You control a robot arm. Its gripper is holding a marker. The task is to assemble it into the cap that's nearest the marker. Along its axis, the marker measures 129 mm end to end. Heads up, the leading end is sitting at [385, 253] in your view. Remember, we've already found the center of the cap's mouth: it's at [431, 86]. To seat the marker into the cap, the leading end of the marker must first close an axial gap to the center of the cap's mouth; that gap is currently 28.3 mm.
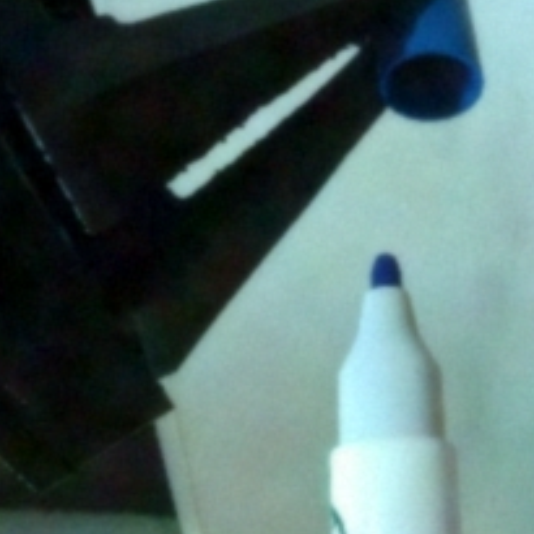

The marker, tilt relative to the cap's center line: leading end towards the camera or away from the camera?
towards
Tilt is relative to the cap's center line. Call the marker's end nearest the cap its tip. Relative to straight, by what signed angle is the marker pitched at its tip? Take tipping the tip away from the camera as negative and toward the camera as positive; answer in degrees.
+7°
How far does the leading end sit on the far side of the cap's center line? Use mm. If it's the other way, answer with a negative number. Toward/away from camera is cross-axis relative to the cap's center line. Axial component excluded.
4.0
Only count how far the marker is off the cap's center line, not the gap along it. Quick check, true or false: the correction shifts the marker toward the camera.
True
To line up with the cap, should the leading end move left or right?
right
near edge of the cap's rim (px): [430, 53]
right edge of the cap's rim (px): [478, 85]
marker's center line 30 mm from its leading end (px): [394, 471]
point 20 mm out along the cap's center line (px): [441, 183]
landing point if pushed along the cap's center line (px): [378, 108]
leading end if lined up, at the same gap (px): [446, 231]
